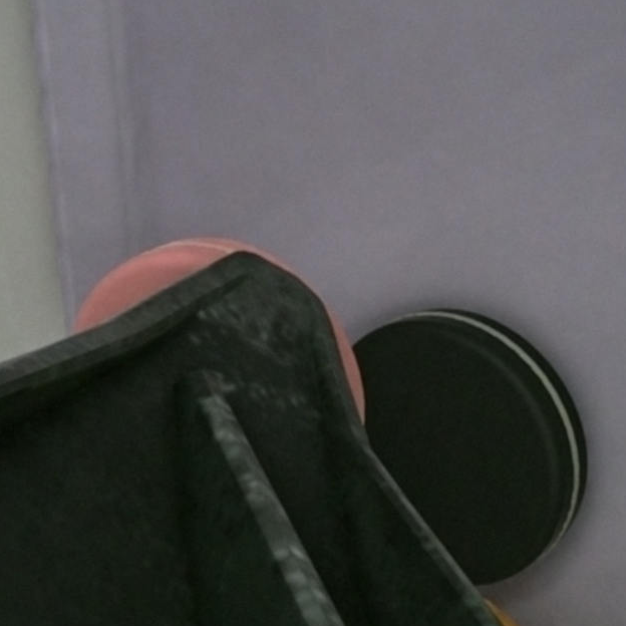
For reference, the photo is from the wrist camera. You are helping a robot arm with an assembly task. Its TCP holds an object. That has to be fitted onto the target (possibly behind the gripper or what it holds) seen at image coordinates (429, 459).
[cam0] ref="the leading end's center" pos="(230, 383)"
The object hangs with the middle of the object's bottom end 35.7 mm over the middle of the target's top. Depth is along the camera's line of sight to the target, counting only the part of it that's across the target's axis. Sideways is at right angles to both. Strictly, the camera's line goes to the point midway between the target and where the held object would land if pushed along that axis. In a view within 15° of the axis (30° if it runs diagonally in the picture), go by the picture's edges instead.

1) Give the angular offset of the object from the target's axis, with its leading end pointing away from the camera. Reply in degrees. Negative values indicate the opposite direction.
7.3

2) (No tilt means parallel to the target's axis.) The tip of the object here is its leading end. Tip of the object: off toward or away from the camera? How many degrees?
Away, 7.3°

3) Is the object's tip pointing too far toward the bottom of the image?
No

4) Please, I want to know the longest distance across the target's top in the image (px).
282 px

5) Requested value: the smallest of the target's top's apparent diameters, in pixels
217 px

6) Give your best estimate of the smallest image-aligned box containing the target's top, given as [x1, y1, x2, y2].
[318, 326, 558, 588]

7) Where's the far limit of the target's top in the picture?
(336, 501)

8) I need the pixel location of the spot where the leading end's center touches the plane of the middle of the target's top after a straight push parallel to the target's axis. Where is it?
(371, 322)

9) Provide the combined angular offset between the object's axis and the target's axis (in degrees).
9.7 degrees
